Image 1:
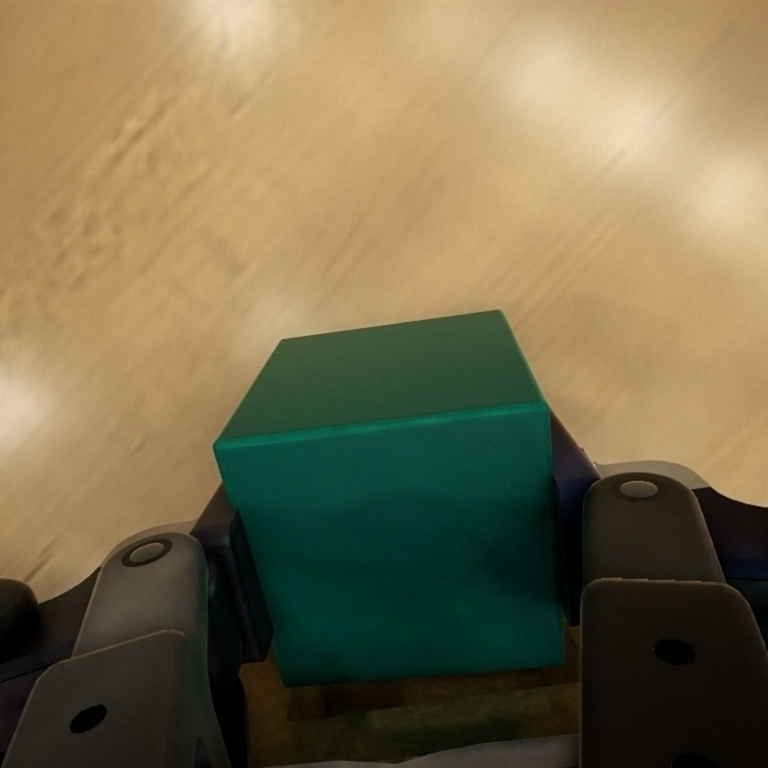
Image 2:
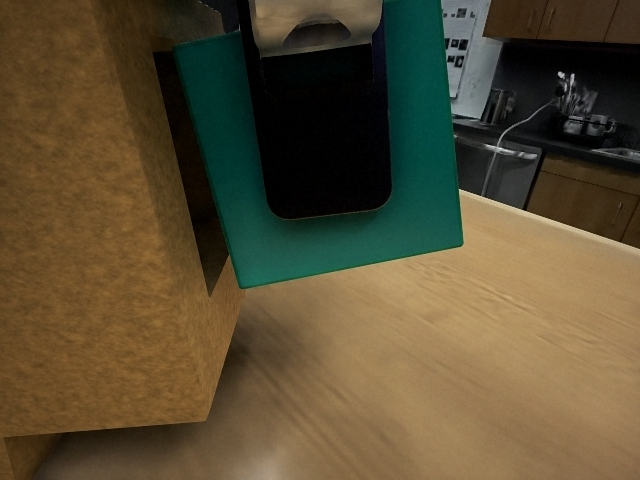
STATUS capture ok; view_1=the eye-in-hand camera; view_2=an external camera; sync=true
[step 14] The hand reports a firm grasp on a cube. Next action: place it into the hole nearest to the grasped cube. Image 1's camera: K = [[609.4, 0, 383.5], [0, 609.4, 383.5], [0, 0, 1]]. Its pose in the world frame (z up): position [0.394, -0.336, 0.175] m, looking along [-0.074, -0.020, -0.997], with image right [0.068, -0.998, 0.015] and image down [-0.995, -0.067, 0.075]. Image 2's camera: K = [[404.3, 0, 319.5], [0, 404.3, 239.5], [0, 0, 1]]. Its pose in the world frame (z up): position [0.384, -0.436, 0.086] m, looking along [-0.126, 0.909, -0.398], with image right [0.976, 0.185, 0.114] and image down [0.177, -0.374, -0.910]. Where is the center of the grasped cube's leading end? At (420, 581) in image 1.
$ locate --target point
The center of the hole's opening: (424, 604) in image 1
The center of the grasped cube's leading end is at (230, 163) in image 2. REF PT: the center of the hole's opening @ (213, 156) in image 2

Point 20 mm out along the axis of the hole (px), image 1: (412, 508)
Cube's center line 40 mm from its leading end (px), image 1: (389, 389)
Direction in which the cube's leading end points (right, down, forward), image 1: [0.15, 0.92, 0.37]
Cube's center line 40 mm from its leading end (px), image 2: (401, 128)
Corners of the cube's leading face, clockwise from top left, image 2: (168, 42), (223, 70), (263, 228), (238, 291)
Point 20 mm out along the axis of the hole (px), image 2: (300, 147)
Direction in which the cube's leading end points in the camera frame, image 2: [-0.98, 0.19, 0.04]
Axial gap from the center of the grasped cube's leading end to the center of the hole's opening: 3 mm
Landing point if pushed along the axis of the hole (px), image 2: (215, 165)
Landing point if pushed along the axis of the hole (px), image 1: (422, 597)

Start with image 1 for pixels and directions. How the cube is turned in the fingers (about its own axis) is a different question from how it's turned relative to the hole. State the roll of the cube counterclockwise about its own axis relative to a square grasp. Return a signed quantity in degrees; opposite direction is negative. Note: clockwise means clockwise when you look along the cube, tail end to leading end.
-2

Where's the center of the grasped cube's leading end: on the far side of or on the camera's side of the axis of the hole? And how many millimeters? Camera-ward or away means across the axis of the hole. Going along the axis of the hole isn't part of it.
Far side, 2 mm

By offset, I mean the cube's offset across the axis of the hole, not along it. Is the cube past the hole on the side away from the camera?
Yes

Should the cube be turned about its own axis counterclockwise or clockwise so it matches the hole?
Counterclockwise

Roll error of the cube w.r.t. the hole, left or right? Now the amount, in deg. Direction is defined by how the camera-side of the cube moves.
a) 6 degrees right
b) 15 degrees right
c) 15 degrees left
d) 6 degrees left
d

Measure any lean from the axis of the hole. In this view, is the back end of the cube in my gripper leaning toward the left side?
Yes

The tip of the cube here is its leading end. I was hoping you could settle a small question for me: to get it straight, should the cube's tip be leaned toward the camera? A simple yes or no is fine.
Yes

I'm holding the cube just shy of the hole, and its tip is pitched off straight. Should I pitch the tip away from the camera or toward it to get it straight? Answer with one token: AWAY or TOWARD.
TOWARD

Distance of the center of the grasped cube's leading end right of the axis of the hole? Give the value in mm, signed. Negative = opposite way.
0

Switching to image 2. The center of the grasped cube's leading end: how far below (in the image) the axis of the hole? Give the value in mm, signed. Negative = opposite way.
2

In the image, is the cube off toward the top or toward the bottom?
Bottom
